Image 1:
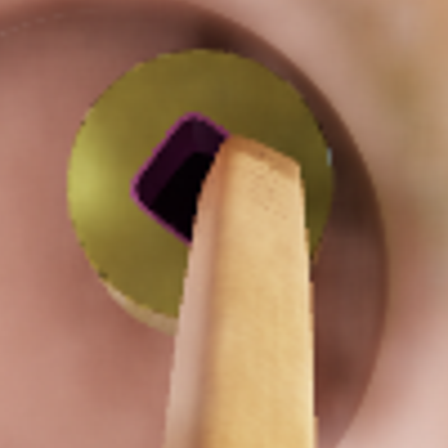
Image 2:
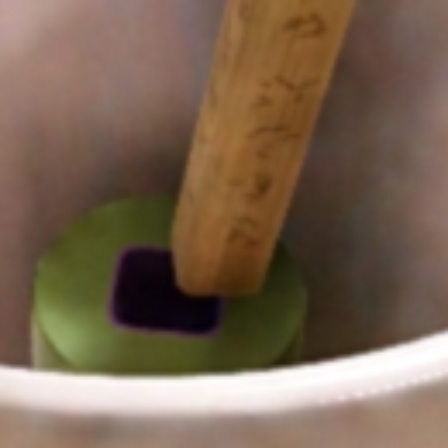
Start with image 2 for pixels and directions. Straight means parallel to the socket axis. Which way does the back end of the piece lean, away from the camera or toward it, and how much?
Toward the camera, 9 degrees.
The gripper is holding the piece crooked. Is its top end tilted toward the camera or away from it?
toward
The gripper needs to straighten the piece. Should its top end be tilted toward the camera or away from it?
away
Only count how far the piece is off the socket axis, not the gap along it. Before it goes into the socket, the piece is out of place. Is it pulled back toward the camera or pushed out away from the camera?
Pushed out
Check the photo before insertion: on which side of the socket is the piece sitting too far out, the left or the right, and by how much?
The right, 3.6 mm
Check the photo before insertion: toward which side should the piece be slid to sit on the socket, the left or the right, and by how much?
The left, 3.6 mm
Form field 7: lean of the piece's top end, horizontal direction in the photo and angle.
Right, 6°
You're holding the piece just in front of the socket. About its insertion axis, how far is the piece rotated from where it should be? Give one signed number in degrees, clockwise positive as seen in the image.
-14°
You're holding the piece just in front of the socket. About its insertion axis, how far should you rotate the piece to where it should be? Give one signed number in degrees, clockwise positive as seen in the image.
+14°
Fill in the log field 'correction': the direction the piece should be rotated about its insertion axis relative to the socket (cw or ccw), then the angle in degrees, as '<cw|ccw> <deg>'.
cw 14
